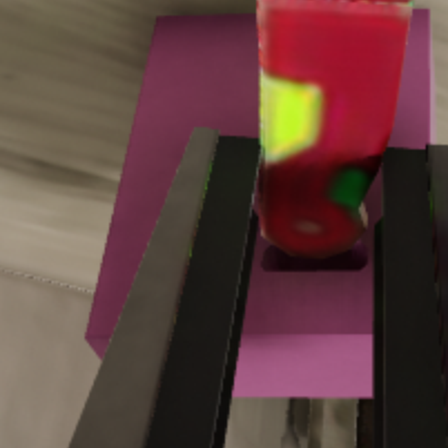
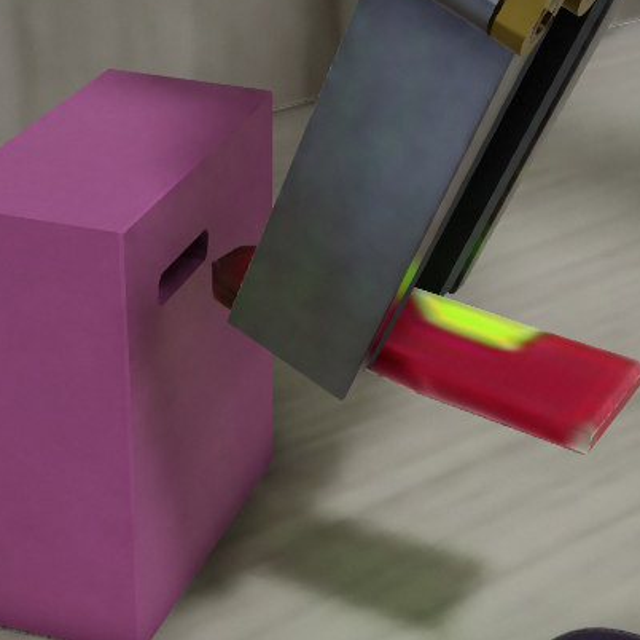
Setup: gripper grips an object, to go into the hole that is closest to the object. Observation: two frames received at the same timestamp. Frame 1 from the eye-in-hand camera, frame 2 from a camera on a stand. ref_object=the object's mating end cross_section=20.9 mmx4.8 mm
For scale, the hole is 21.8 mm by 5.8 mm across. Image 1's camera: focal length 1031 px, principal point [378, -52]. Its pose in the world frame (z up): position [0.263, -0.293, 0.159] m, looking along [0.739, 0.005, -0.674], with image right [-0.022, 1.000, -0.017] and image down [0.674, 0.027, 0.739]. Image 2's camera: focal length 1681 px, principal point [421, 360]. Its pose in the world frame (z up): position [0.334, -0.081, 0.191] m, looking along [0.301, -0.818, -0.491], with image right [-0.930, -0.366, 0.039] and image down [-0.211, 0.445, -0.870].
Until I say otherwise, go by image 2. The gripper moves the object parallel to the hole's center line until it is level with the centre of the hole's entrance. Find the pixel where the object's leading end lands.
[183, 258]
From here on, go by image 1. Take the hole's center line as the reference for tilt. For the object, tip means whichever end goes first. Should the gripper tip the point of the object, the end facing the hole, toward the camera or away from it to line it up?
Away from it
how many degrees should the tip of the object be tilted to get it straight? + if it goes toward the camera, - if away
-2°
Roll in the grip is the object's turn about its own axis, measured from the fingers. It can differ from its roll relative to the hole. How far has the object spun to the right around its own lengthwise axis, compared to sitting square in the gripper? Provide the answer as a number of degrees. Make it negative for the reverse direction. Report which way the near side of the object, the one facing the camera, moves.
2
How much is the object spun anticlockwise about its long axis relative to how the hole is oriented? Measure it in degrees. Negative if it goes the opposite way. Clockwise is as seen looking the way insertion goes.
2
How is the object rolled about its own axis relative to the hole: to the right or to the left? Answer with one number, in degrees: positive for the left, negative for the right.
-2
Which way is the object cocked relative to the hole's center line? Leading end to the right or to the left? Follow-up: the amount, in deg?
left, 11°
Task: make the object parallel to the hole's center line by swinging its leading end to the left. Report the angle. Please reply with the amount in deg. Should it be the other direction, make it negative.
-11
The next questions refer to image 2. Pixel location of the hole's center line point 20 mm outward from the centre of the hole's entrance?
[297, 285]
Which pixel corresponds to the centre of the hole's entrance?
[183, 266]
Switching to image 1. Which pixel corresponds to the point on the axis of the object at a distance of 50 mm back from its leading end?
[325, 85]
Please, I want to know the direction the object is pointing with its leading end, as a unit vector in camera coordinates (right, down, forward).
[-0.09, 0.74, 0.67]
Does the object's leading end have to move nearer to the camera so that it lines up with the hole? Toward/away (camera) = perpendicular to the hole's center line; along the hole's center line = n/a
no
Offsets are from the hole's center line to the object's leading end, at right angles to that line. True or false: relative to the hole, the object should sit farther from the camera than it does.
True
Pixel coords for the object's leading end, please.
[310, 250]
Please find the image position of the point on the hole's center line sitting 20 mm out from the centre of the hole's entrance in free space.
[301, 209]
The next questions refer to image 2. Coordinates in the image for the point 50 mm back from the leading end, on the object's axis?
[493, 361]
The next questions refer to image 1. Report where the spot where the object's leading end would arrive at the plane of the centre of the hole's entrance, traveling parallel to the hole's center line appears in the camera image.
[314, 265]
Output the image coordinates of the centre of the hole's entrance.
[314, 257]
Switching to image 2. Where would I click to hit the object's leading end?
[219, 264]
